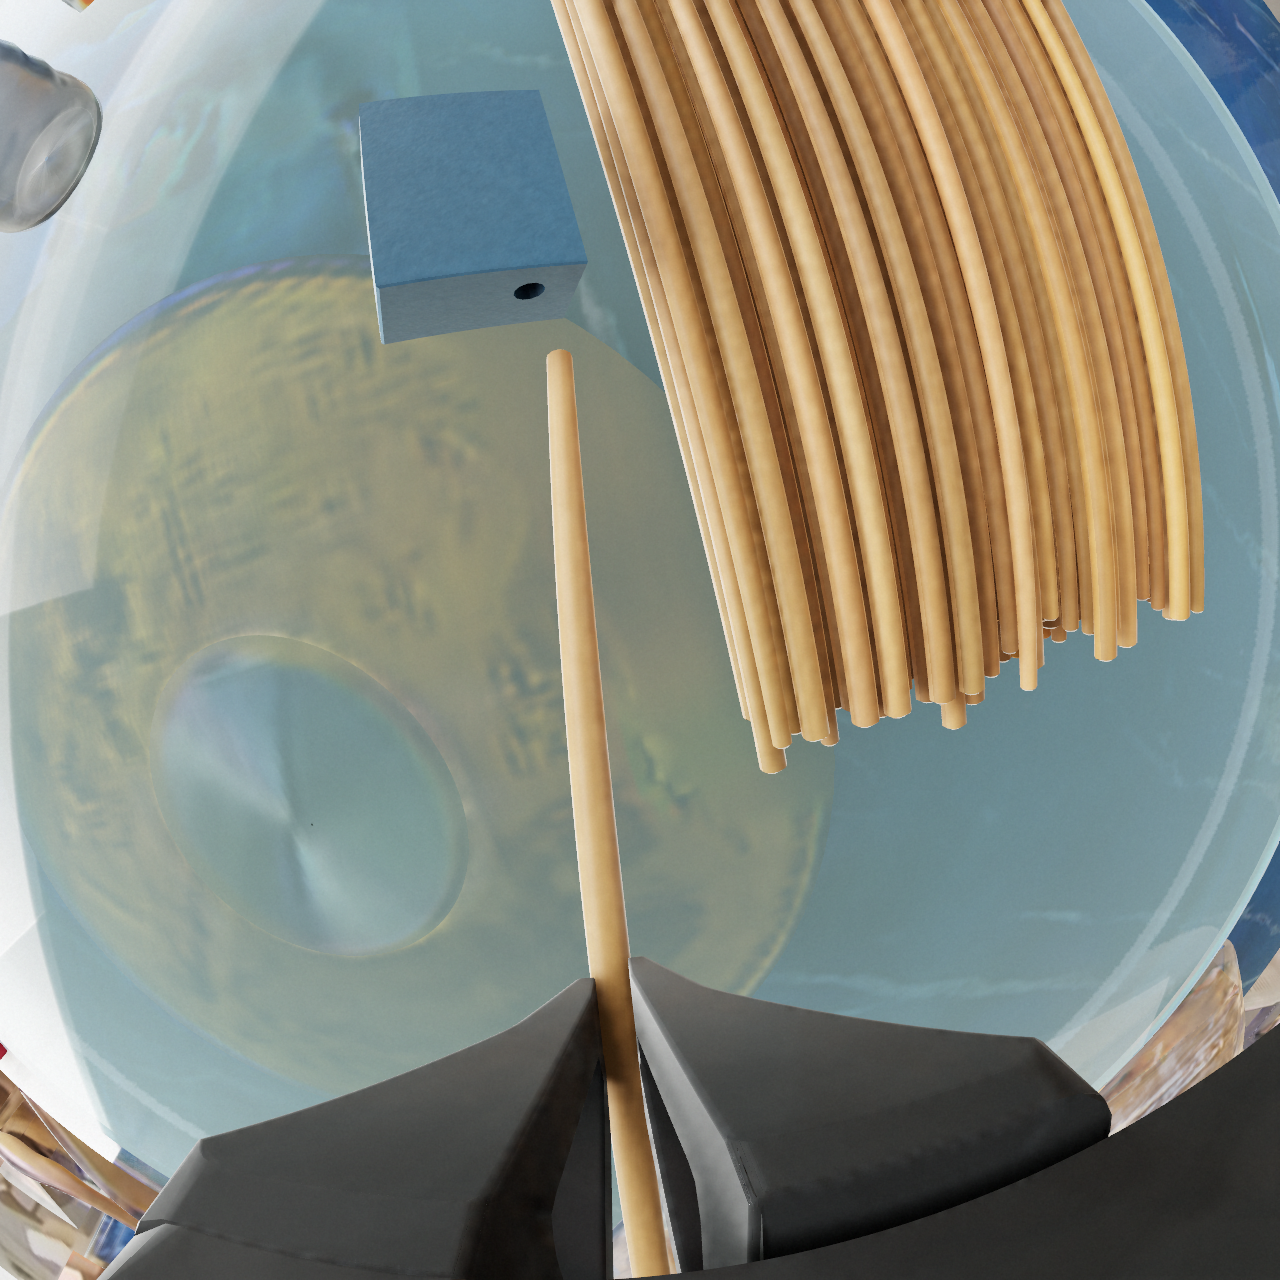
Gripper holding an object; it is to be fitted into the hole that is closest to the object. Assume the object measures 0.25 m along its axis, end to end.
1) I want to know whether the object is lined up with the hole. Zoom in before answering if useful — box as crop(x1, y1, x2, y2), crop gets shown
crop(400, 250, 630, 480)
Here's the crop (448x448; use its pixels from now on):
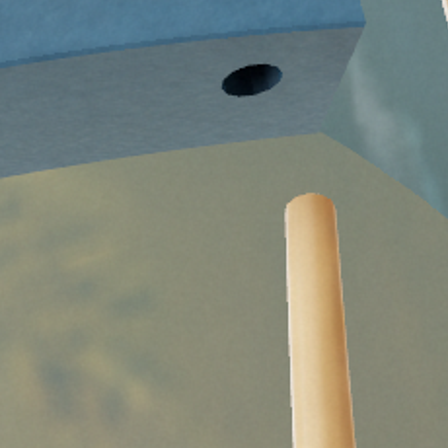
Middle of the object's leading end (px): [310, 204]
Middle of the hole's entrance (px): [251, 80]
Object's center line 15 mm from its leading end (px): [316, 317]
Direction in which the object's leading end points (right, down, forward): [-0.10, -0.96, 0.26]
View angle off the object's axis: 49°
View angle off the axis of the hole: 60°
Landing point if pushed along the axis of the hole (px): [281, 88]
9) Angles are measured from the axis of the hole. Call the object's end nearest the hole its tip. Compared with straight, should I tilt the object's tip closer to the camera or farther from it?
Closer to the camera.
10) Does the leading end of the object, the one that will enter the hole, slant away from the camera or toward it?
away
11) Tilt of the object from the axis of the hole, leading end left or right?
Right
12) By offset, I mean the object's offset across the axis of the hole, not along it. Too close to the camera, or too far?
Too far.
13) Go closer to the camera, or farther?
Closer.
